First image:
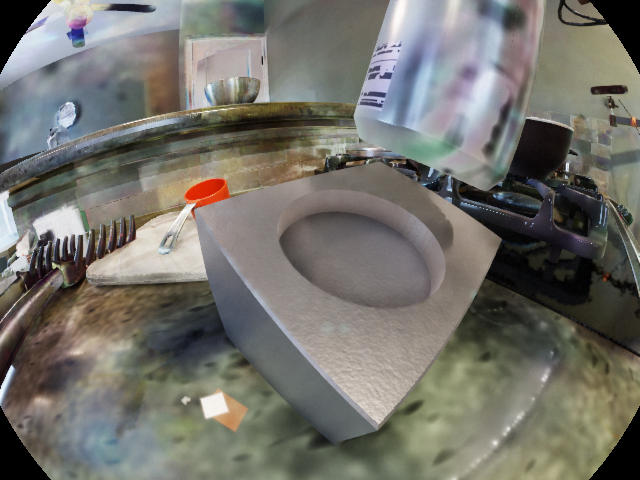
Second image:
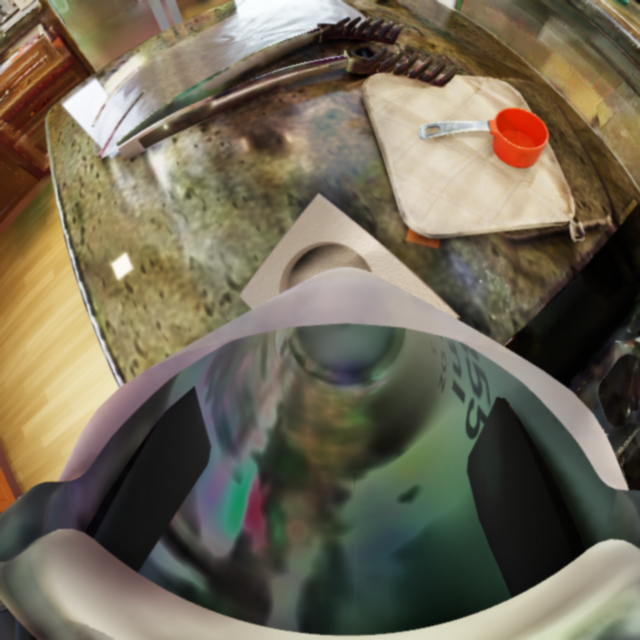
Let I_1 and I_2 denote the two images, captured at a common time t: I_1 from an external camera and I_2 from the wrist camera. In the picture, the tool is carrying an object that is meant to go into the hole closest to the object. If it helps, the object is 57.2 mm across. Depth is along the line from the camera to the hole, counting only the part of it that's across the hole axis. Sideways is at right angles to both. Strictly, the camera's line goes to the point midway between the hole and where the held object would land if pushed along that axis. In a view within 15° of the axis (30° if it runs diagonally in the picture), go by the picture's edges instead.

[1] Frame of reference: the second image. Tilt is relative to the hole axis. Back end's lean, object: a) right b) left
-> a

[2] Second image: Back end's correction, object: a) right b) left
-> b

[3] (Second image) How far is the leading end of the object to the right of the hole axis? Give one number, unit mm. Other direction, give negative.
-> 17

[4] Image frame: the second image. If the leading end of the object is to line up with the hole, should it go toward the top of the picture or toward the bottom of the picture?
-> Up

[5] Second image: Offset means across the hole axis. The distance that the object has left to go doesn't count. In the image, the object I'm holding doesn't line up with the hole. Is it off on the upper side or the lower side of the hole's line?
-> lower

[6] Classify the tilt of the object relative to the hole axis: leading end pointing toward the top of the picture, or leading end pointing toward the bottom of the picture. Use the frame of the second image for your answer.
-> Up
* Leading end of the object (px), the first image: (423, 162)
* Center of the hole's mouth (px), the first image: (366, 234)
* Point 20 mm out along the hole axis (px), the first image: (385, 181)
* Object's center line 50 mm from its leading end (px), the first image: (461, 41)
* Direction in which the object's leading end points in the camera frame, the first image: [-0.27, 0.85, 0.44]
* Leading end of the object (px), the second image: (345, 325)
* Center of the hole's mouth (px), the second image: (325, 292)
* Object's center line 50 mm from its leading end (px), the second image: (345, 354)
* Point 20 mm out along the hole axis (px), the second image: (314, 292)
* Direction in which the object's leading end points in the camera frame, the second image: [0.08, -0.18, 0.98]
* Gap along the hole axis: 24 mm
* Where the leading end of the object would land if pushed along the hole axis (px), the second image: (355, 320)
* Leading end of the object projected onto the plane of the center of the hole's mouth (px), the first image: (402, 215)

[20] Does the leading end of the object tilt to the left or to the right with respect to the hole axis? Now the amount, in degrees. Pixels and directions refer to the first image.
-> Left, 1°

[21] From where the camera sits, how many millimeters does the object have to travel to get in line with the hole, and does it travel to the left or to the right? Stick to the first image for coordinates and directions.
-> 10 mm, to the left

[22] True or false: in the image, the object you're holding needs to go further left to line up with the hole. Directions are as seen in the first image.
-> True
